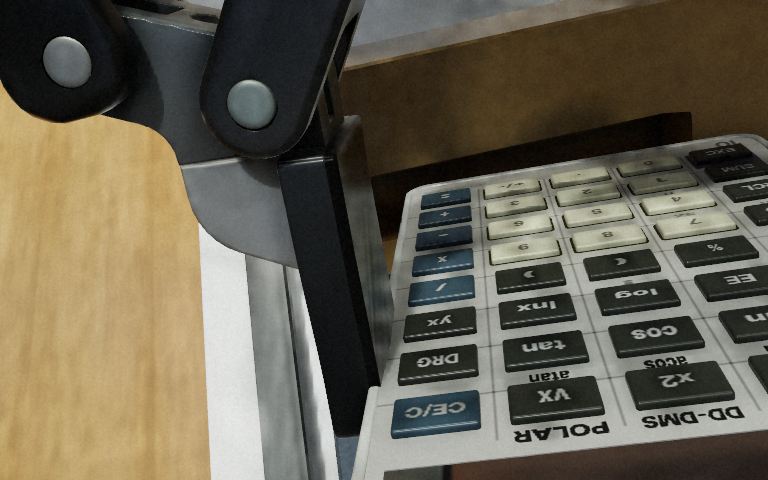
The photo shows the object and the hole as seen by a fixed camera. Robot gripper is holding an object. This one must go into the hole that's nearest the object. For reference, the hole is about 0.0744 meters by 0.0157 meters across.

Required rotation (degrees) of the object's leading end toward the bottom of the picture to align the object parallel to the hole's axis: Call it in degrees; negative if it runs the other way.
+1
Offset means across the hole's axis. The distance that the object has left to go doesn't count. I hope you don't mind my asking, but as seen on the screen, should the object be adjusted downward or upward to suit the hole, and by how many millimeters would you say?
Downward, 1.3 mm
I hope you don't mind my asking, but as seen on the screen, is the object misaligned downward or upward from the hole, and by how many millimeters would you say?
Upward, 1.3 mm
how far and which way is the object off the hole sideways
8.2 mm right
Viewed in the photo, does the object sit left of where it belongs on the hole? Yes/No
No
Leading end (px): (576, 184)
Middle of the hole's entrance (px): (526, 177)
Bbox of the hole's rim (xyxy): [353, 107, 694, 245]
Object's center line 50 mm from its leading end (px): (624, 287)
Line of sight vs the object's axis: 20°
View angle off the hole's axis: 22°
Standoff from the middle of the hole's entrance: 0.0095 m
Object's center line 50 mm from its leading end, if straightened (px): (677, 284)
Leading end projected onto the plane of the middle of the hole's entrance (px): (563, 171)
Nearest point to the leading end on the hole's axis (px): (537, 190)
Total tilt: 9°
